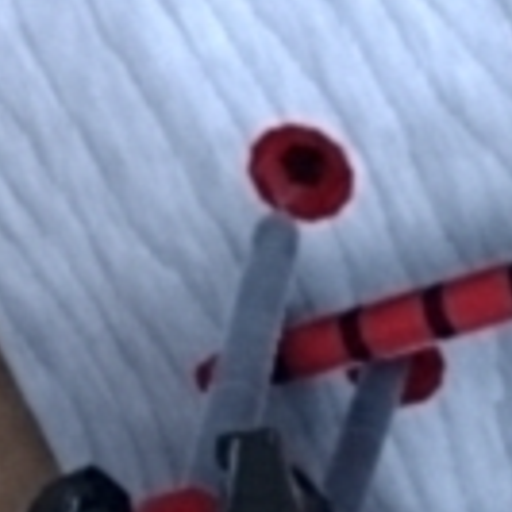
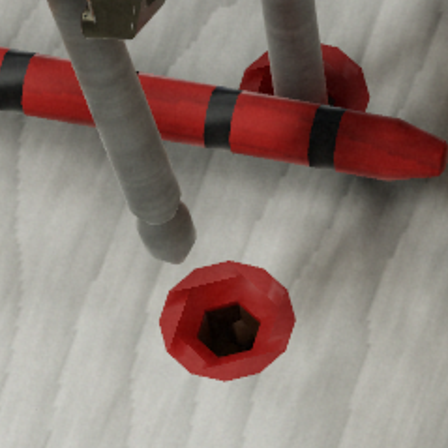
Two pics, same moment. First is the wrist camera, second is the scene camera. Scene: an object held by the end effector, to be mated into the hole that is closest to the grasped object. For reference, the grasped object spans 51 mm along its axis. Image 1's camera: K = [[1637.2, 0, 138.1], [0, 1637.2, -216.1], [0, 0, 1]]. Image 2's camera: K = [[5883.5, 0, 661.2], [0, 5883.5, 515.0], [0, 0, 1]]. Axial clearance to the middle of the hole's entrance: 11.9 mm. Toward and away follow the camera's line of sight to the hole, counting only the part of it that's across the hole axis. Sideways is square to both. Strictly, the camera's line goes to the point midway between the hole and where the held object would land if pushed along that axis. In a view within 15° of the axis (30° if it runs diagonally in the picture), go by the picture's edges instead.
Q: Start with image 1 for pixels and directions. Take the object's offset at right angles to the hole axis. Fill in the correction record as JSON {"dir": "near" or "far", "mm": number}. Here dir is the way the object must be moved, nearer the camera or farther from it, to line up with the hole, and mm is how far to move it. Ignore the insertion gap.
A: {"dir": "far", "mm": 2.8}
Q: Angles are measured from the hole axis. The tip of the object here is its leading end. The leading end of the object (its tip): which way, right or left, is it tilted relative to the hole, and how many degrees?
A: Left, 7°
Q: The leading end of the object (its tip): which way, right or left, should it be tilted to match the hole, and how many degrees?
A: Right, 7°
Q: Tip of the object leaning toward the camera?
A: No
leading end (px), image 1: (281, 217)
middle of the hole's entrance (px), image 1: (300, 173)
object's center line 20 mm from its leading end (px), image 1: (246, 356)
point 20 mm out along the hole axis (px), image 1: (238, 294)
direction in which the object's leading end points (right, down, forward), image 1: [0.21, -0.26, 0.94]
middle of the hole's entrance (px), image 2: (226, 320)
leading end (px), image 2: (177, 256)
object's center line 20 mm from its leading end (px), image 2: (117, 103)
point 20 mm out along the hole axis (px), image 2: (204, 189)
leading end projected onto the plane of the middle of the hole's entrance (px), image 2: (191, 332)
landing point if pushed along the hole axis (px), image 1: (315, 150)
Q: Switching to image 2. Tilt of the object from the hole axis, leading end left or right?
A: right
